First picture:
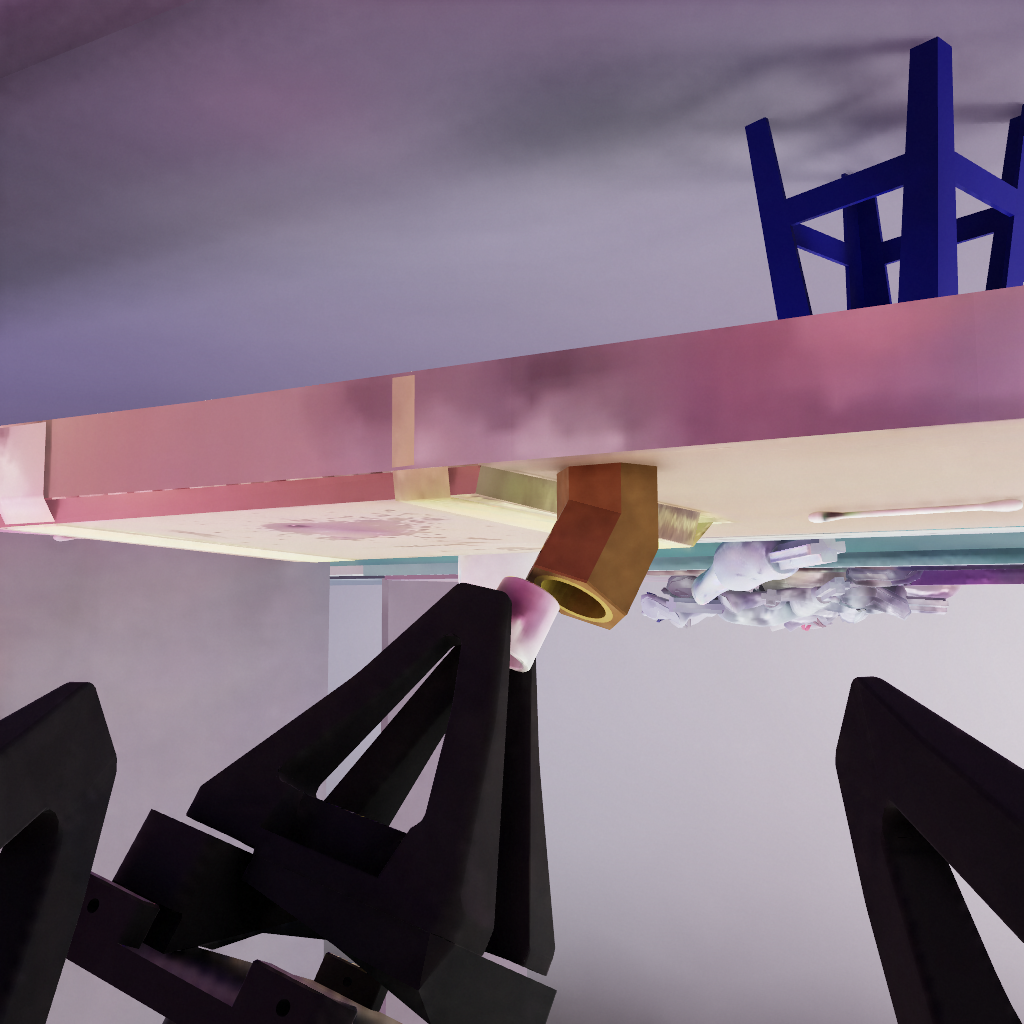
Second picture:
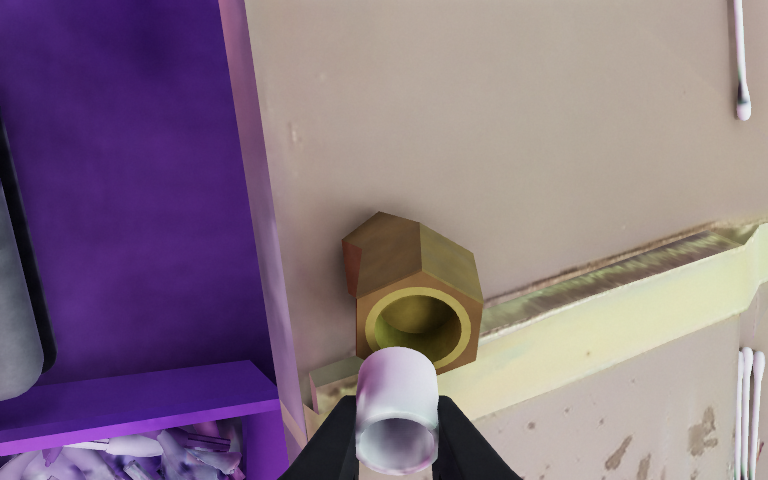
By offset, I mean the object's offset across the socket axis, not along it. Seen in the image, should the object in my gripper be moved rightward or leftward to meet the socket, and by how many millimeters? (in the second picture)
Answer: Rightward, 4.2 mm

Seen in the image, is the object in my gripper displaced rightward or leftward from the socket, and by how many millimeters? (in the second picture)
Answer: Leftward, 4.2 mm

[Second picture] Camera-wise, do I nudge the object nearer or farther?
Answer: nearer
